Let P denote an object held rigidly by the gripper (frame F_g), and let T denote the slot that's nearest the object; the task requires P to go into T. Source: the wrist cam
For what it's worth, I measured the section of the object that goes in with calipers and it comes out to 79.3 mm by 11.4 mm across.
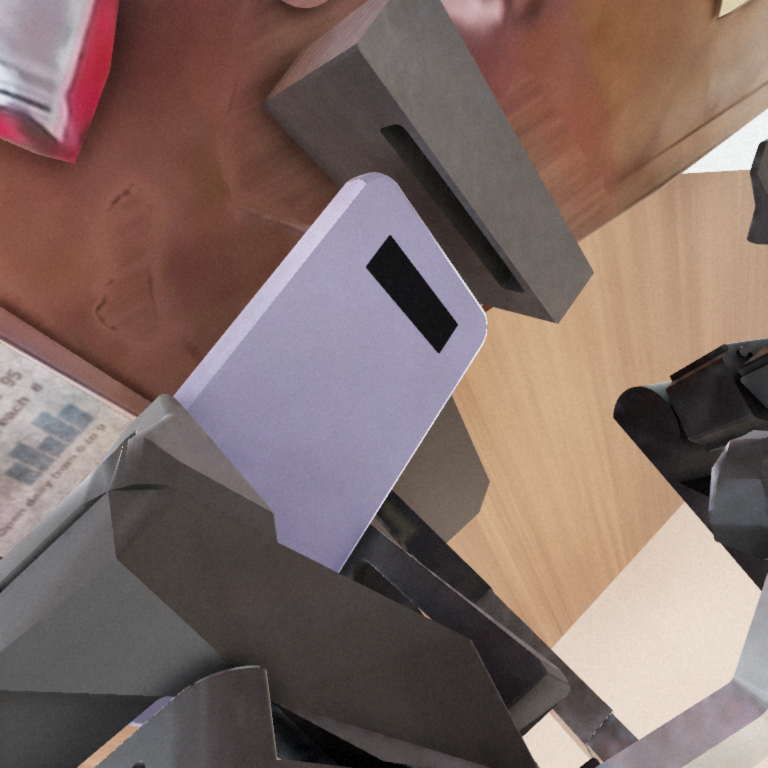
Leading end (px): (436, 253)
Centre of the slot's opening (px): (461, 221)
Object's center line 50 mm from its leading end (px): (358, 364)
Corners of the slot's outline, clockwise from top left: (378, 129), (401, 122), (527, 294), (502, 288)
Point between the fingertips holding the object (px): (267, 481)
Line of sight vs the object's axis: 60 deg
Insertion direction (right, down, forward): [0.58, -0.81, 0.04]
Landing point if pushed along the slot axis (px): (459, 222)
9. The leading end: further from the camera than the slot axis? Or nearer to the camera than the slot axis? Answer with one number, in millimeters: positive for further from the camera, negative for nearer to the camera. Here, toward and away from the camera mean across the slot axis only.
+1.7
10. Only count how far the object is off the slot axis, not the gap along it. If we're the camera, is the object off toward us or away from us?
away from us
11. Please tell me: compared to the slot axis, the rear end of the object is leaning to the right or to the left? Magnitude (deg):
0 deg
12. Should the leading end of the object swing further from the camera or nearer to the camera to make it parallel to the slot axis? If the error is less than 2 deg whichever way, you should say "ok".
Nearer
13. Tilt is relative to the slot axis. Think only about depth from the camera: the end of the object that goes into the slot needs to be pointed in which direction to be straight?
Toward the camera
